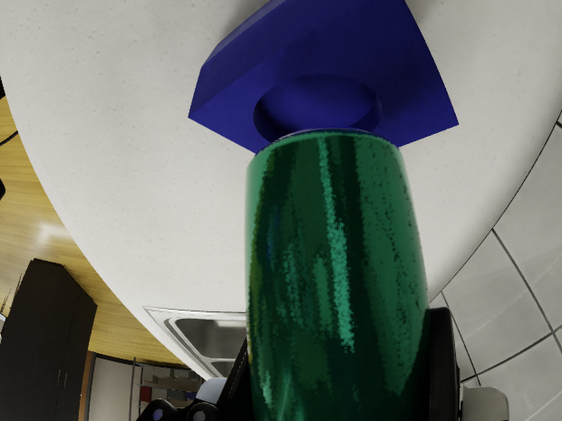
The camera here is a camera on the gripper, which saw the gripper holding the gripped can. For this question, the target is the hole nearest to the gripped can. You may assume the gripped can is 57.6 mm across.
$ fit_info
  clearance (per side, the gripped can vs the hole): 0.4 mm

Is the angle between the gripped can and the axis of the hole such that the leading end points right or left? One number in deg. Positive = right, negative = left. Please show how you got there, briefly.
Leading end at (324, 159)
50 mm back along its center line: (336, 299)
If it were straight, that would be at (334, 299)
The difference has a component of 2.1 px right
At about 3.16 px/mm, that's 2.1 / 3.16 = 0.7 mm
Its back end leans asin(0.7 / 50) = 1° that way, so its leading end points left
Final answer: -1
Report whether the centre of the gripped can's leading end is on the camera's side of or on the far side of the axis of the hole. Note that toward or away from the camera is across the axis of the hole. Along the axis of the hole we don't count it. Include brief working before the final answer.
Leading end at (324, 159), hole at (317, 120)
Gap along the axis ≈ 26.4 mm
Pushed straight in, it lands at (319, 105)
Its miss has a component of 14.9 px towards the camera
Scale that way ≈ 1.41 px/mm
Offset = 14.9 / 1.41 = 10.6 mm
Final answer: camera's side
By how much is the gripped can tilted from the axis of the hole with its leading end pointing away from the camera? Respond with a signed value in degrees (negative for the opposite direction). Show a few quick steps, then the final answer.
If it were straight, the gripped can would be seen about 61° from end-on
It's seen about 63° from end-on
Its back end leans 63 - 61 = 2° away from the camera, so its leading end points towards the camera
Final answer: -2
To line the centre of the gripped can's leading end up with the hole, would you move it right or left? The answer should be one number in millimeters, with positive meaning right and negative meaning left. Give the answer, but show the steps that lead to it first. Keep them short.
Leading end at (324, 159), hole at (317, 120)
Gap along the axis ≈ 26.4 mm
Pushed straight in, it lands at (319, 105)
Its miss has a component of 2.9 px right
Scale that way ≈ 2.29 px/mm
Offset = 2.9 / 2.29 = 1.3 mm
Final answer: -1.3
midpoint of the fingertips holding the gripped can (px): (351, 322)
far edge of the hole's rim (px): (320, 152)
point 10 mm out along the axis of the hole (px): (319, 138)
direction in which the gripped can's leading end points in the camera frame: [-0.07, -0.89, 0.45]
